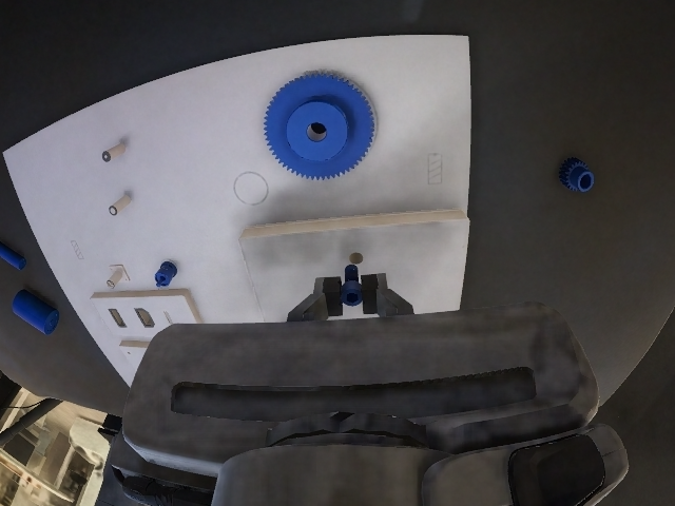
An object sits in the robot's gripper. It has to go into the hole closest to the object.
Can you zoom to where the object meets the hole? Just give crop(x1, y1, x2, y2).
crop(290, 210, 400, 320)
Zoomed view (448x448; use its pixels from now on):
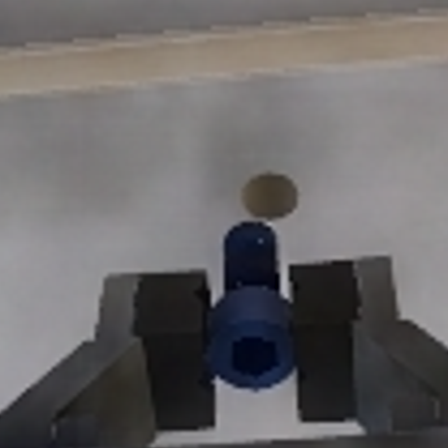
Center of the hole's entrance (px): [270, 197]
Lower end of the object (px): [250, 240]
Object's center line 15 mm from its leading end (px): [249, 299]
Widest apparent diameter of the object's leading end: 54 px
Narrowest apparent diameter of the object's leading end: 43 px
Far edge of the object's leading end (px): [251, 261]
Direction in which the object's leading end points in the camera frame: [0.04, -0.54, 0.84]
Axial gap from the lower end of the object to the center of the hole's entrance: 9.7 mm
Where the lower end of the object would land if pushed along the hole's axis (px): [250, 205]
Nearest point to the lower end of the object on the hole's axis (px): [271, 231]
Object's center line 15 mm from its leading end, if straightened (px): [251, 298]
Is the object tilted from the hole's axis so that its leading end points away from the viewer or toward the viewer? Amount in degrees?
0°
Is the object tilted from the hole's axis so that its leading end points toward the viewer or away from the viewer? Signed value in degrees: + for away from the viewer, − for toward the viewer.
0
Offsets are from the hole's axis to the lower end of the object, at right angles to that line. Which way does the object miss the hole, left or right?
left
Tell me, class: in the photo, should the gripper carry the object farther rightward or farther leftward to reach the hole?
It should carry it farther rightward.
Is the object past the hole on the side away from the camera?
Yes
